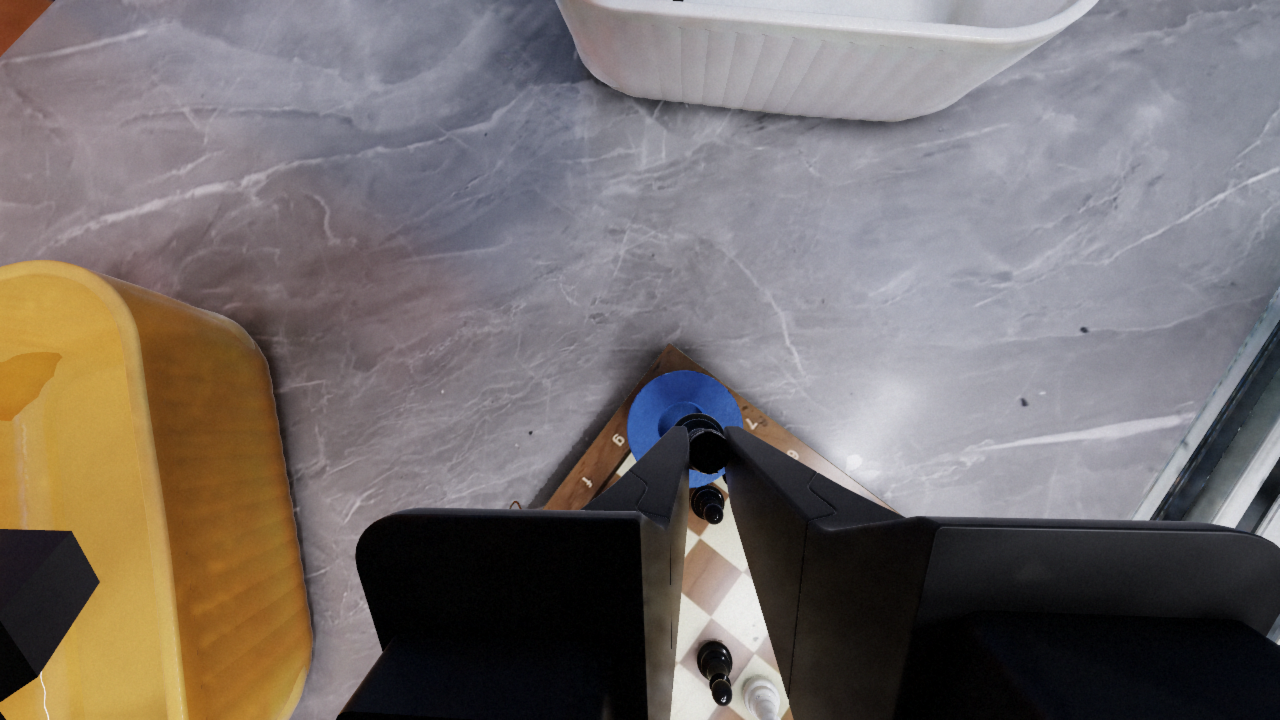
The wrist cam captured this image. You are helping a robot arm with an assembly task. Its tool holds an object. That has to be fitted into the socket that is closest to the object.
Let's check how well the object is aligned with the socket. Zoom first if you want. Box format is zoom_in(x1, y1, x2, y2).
zoom_in(610, 360, 740, 490)
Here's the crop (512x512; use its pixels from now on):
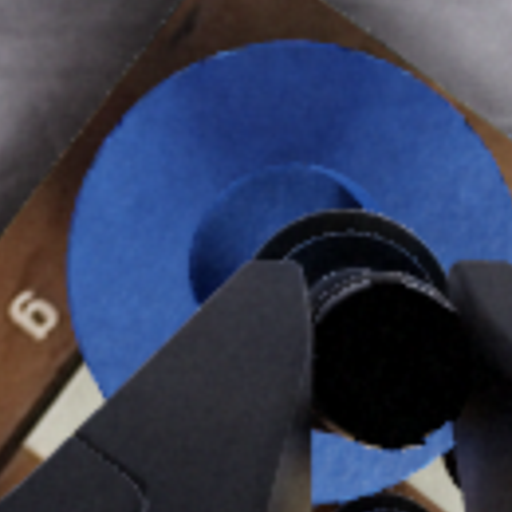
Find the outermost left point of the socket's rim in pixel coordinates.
[188, 269]
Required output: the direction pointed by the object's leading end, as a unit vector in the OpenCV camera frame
[0.04, 0.11, 0.99]
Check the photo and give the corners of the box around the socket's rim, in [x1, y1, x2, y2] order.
[188, 163, 401, 377]
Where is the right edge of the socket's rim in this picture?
[401, 269]
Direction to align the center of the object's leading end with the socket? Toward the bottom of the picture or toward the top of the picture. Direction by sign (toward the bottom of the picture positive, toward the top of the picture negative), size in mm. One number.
-2.3
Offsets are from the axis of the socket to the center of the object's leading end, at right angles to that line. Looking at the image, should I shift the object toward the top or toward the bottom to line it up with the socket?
Shift it toward the top of the image.
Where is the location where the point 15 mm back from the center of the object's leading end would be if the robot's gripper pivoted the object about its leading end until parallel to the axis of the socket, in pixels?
[366, 340]
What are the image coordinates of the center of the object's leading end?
[343, 318]
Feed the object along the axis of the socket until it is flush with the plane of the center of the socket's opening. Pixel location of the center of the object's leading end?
[314, 292]
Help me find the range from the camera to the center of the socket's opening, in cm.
15.2 cm
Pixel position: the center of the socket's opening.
[294, 269]
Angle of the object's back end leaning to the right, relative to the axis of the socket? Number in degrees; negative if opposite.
0
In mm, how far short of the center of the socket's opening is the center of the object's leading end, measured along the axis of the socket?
Can't tell exactly from nearly end-on: roughly 16 to 32 mm. A side view would settle it.
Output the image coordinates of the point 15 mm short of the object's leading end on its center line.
[365, 341]
